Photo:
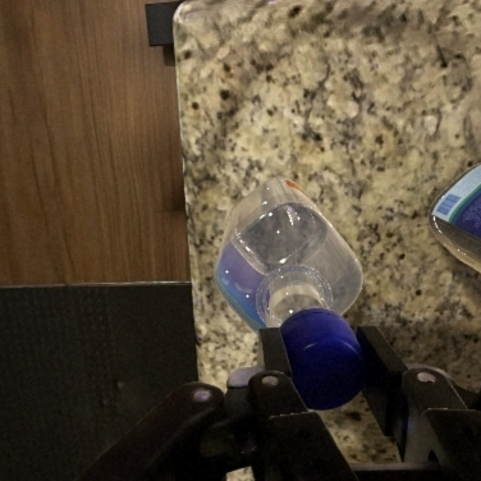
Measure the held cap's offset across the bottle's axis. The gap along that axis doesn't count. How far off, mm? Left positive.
-3.1 mm

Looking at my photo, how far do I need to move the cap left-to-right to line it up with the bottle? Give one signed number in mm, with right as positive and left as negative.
-3.1 mm

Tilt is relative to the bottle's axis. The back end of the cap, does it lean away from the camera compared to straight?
Yes

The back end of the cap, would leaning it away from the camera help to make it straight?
No

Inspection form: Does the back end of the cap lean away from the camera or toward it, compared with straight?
The back end leans 3° away from the camera.

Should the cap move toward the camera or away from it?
toward

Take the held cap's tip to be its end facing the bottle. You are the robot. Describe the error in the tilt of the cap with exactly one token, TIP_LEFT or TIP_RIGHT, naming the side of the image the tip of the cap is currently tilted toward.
TIP_LEFT

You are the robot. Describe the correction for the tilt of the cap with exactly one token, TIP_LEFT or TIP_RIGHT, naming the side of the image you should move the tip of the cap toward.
TIP_RIGHT
